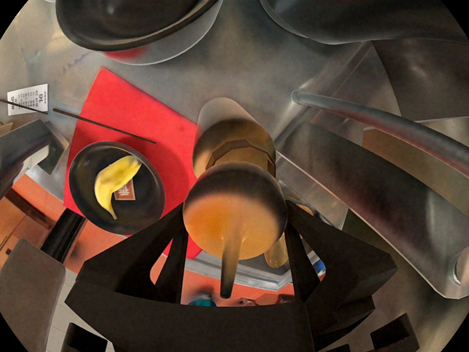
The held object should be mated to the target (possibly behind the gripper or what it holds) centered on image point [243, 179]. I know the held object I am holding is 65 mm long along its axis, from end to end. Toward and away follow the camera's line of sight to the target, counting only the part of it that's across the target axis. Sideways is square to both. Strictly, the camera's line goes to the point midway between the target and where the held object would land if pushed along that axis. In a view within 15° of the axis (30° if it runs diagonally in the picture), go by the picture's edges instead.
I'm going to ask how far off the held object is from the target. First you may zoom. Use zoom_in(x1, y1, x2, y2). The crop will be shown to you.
zoom_in(120, 110, 350, 340)
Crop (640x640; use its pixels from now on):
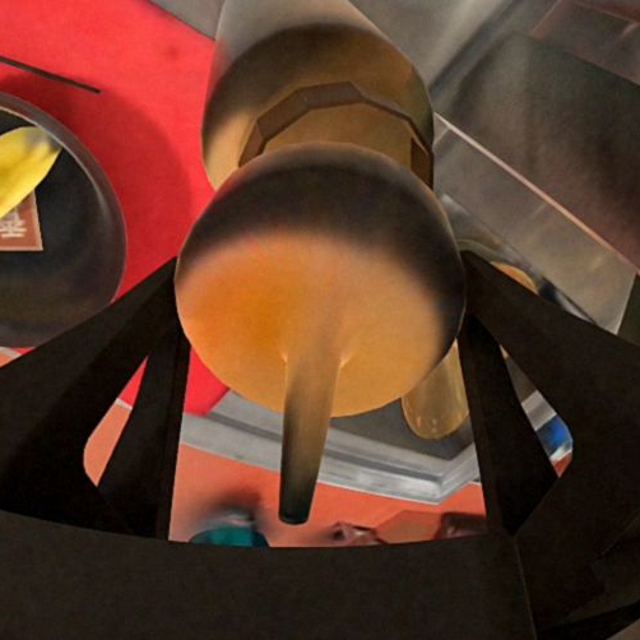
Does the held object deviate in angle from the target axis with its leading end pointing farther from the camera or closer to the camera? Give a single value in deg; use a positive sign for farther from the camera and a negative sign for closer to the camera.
13
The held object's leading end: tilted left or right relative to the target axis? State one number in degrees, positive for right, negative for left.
8
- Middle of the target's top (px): (343, 193)
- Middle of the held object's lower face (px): (325, 270)
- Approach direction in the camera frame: [-0.21, -0.46, 0.86]
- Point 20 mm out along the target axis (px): (363, 232)
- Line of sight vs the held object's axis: 29°
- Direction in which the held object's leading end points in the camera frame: [0.01, -0.33, 0.94]
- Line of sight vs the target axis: 33°
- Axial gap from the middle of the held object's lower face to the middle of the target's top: 27.6 mm
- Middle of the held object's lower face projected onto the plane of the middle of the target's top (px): (303, 210)
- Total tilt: 16°
